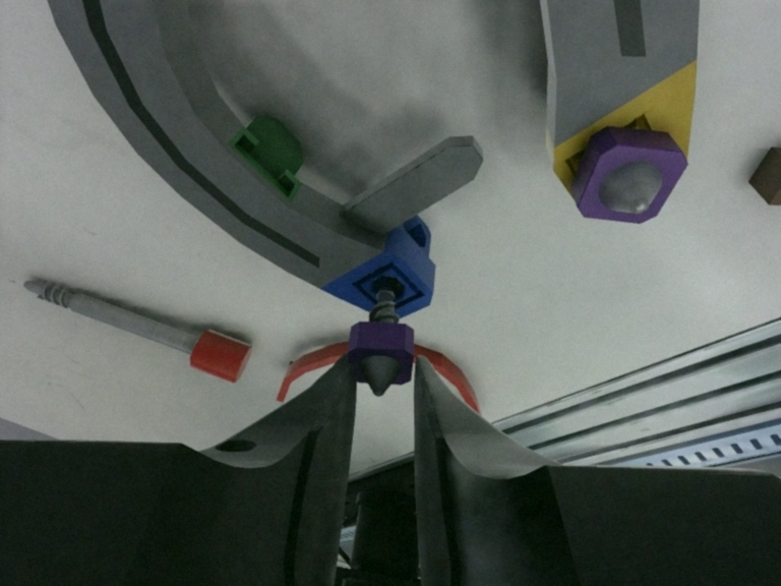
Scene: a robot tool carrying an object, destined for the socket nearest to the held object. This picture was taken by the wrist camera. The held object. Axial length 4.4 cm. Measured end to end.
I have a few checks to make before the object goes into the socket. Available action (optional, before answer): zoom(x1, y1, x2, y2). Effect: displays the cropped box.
zoom(360, 250, 470, 360)
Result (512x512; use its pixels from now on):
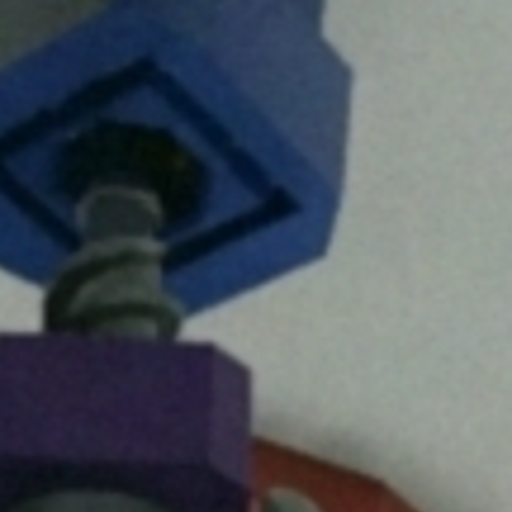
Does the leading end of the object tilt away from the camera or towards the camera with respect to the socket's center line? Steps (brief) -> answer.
If it were straight, the object would be seen about 45° from end-on
It's seen about 47° from end-on
Its tail end leans 47 - 45 = 2° away from the camera, so its leading end points towards the camera
Answer: towards
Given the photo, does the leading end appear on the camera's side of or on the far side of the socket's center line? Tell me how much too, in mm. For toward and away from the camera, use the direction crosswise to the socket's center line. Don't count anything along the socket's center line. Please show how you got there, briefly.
Leading end at (121, 190), socket at (129, 183)
Gap along the axis ≈ 0.5 mm
Pushed straight in, it lands at (121, 187)
Its miss has a component of 5.4 px away from the camera
Scale that way ≈ 8.59 px/mm
Offset = 5.4 / 8.59 = 0.6 mm
Answer: 0.6 mm to the far side
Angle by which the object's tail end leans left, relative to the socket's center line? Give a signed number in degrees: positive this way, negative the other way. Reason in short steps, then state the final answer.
Leading end at (121, 190)
20 mm back along its center line: (107, 386)
If it were straight, that would be at (83, 377)
The difference has a component of 24.6 px right
At about 13.37 px/mm, that's 24.6 / 13.37 = 1.8 mm
Its tail end leans asin(1.8 / 20) = 5° that way, so its leading end points left
Answer: -5
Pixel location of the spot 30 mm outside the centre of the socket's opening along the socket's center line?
(71, 476)
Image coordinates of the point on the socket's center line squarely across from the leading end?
(128, 186)
